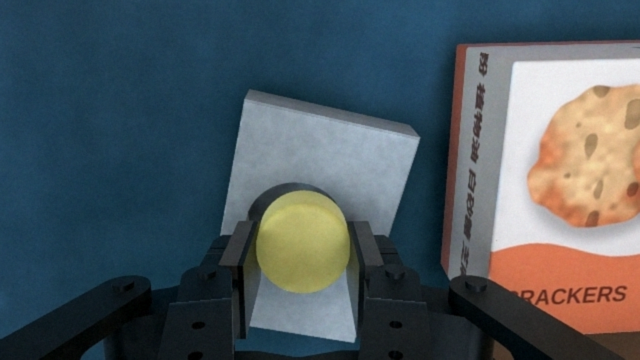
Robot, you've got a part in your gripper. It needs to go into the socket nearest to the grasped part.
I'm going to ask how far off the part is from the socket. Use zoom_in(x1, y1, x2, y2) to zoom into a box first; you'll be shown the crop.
zoom_in(170, 130, 380, 340)
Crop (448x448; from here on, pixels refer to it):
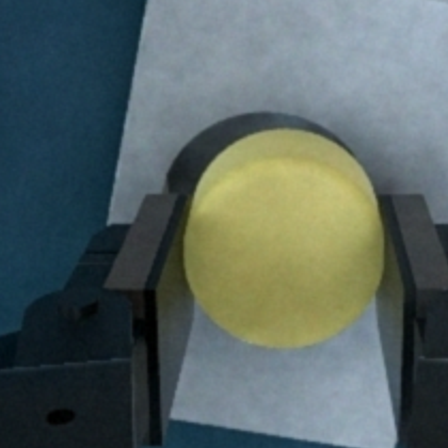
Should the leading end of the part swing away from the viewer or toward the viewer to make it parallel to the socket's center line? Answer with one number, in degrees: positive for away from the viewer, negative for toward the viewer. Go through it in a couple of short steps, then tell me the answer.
Leading end at (284, 219)
10 mm back along its center line: (284, 239)
If it were straight, that would be at (285, 249)
The difference has a component of 9.3 px toward the viewer
At about 5.62 px/mm, that's 9.3 / 5.62 = 1.7 mm
Its rear end leans asin(1.7 / 10) = 10° that way, so its leading end points away from the viewer
=> -10
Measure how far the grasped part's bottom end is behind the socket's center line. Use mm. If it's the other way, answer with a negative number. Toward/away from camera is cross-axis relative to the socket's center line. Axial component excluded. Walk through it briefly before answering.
Leading end at (284, 219), socket at (265, 208)
Gap along the axis ≈ 5.6 mm
Pushed straight in, it lands at (284, 203)
Its miss has a component of 4.3 px toward the viewer
Scale that way ≈ 5.22 px/mm
Offset = 4.3 / 5.22 = 0.8 mm
=> -0.8
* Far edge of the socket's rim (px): (267, 298)
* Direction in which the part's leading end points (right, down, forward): [-0.03, -0.21, 0.98]
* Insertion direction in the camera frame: [-0.05, -0.37, 0.93]
